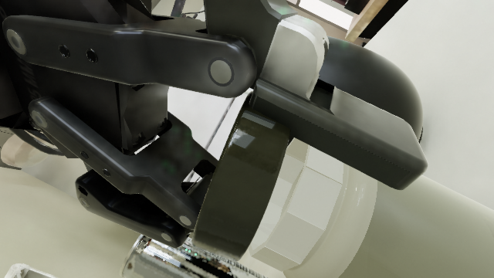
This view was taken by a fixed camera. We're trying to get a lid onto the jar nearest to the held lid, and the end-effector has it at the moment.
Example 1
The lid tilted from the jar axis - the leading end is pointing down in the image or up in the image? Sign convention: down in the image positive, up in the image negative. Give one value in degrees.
-6

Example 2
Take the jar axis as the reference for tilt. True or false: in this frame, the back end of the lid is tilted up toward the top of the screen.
False

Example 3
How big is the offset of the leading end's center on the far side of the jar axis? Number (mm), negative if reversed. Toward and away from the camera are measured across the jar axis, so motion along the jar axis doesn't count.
-0.4

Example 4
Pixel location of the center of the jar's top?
(277, 186)

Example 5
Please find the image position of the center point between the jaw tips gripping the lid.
(357, 212)

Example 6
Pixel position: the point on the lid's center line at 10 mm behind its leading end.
(229, 166)

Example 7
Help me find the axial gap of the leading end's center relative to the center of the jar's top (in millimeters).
5.1

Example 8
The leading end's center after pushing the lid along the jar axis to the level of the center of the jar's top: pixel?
(277, 186)
